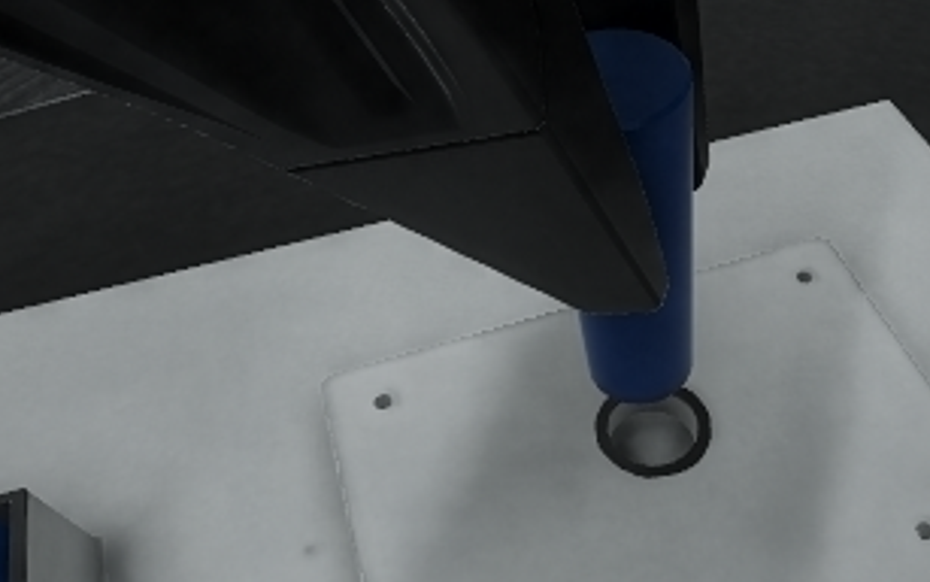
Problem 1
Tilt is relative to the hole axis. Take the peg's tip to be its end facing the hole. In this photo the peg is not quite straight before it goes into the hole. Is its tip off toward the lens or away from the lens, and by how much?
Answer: Away from the lens, 2°

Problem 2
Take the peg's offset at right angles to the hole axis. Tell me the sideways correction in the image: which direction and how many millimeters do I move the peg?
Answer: Right, 2.4 mm

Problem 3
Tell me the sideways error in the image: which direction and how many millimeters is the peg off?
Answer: Left, 2.4 mm

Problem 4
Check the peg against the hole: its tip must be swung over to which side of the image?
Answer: Left

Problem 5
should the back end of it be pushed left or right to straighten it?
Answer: right

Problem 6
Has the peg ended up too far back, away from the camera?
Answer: No
